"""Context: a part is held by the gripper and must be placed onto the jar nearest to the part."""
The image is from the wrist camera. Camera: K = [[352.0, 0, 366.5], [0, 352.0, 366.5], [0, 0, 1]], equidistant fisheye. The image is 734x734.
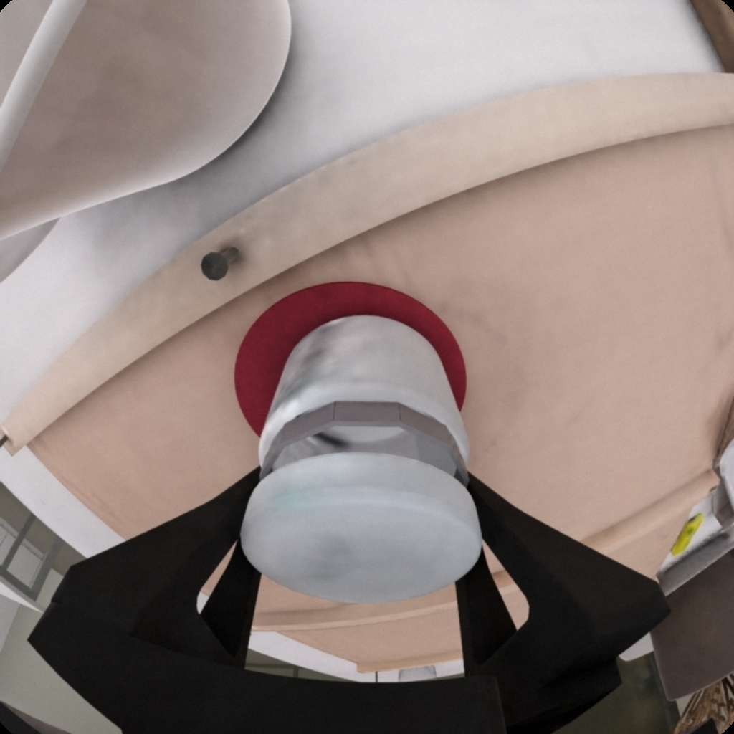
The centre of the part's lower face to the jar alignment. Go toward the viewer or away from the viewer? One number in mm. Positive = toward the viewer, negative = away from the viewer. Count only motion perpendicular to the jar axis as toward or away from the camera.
8.1

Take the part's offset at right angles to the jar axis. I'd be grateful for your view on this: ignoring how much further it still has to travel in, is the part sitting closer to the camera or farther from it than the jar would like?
farther

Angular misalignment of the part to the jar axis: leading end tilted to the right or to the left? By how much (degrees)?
right, 1°
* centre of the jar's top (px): x=364, y=498
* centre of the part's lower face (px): x=361, y=530
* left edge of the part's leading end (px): x=251, y=522
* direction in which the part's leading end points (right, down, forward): [0.01, -0.52, 0.85]
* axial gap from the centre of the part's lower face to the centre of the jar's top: 4.9 mm
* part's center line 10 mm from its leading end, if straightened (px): x=361, y=562
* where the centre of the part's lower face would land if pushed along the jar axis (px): x=361, y=515
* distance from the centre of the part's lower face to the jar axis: 8.2 mm
